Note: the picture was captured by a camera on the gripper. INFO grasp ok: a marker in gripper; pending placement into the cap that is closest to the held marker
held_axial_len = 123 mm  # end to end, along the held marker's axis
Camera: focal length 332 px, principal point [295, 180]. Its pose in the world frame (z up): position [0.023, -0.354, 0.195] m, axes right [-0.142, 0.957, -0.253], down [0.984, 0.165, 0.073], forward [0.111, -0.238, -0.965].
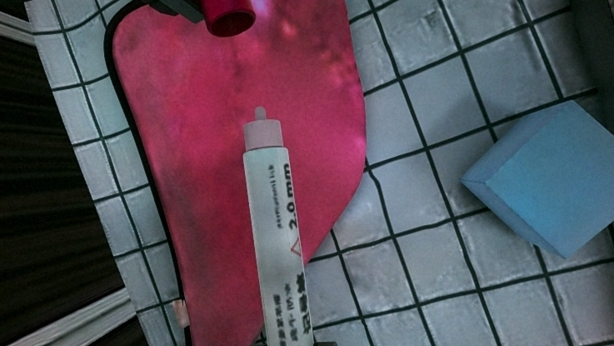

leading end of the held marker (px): [259, 106]
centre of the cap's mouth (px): [232, 24]
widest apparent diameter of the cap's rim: 43 px
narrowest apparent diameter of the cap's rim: 22 px
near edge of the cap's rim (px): [228, 13]
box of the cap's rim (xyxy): [211, 12, 253, 36]
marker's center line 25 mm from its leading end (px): [269, 180]
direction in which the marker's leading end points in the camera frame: [-0.14, -0.99, 0.04]
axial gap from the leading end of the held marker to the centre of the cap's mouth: 26.7 mm
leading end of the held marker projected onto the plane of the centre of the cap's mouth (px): [234, 31]
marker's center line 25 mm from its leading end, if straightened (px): [282, 177]

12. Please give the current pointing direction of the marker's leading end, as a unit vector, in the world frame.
[-0.95, -0.30, -0.08]

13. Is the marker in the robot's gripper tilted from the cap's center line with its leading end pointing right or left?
right

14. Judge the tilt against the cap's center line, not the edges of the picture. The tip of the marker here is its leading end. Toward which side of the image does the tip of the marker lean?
Right

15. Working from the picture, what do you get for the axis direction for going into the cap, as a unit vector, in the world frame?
[-0.89, -0.46, 0.00]

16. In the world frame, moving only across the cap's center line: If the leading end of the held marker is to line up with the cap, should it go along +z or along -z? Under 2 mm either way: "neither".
+z

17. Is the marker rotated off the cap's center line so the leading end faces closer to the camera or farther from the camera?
farther

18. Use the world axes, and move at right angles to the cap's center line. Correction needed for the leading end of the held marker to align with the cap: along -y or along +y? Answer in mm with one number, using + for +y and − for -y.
+1.2

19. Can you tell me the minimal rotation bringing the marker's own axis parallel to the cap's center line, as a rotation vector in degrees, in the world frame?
[-2, 4, 9]

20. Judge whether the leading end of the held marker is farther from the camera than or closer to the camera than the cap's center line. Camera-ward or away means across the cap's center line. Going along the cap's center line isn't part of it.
farther

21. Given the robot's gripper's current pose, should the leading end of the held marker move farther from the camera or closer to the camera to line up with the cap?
closer
